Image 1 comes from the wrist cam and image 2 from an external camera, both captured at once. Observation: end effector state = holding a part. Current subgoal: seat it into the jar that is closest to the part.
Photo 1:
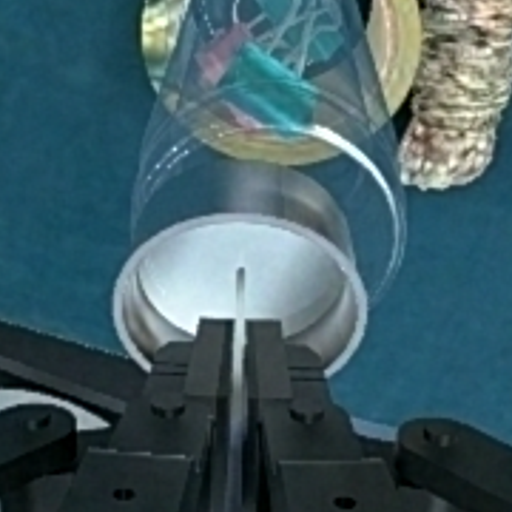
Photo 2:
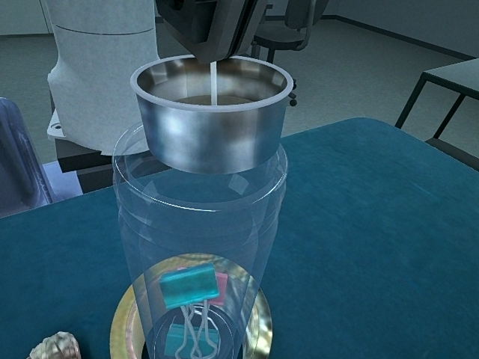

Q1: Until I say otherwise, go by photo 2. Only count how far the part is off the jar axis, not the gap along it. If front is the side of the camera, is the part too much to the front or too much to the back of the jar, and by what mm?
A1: Too much to the back, 4.5 mm.
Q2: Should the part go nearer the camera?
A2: Yes
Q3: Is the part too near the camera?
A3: No
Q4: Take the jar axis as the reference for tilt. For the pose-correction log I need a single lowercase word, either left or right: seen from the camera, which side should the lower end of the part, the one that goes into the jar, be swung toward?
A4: left
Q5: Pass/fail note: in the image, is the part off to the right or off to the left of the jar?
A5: Off to the right
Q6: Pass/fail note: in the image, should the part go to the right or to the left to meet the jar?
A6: To the left
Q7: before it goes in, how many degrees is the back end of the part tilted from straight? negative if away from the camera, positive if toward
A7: -2°
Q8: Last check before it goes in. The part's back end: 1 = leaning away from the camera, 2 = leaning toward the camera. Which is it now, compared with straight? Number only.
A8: 1
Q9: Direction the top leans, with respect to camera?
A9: Away from the camera.
